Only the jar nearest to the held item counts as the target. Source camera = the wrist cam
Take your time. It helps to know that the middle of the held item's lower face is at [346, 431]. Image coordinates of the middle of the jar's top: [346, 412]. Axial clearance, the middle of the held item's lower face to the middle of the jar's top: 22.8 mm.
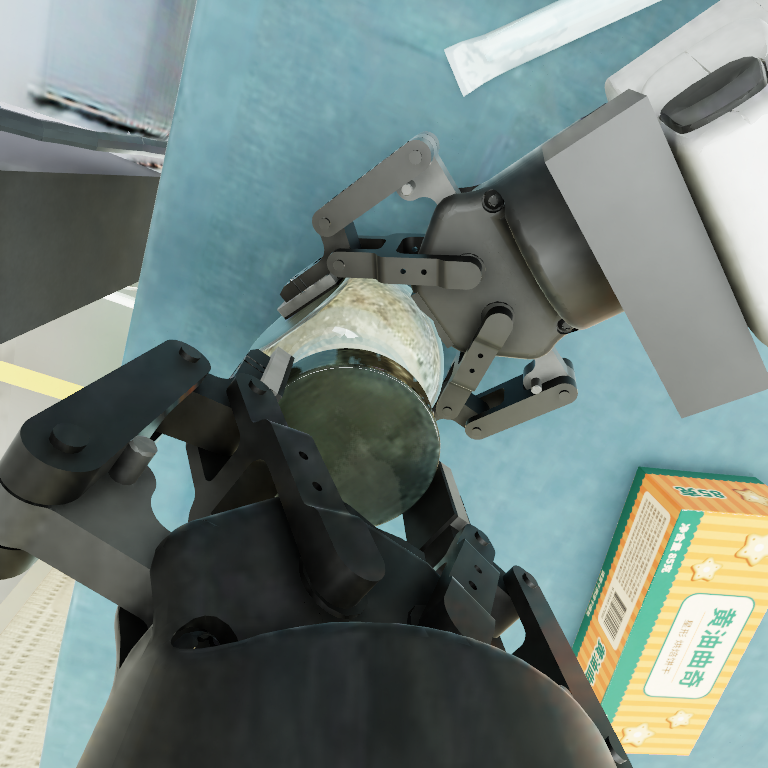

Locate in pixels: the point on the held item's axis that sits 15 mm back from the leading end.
[346, 450]
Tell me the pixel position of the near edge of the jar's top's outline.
[348, 342]
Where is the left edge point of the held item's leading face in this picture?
[258, 429]
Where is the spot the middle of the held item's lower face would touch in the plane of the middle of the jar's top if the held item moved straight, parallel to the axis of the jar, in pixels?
[347, 406]
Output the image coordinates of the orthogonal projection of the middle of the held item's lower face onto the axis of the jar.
[346, 437]
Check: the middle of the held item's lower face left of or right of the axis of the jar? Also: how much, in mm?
right, 0.3 mm
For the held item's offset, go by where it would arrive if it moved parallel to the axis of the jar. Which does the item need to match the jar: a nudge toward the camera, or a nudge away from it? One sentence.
It needs a nudge away from the camera.
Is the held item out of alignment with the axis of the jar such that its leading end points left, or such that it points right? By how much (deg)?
left, 0.3 degrees
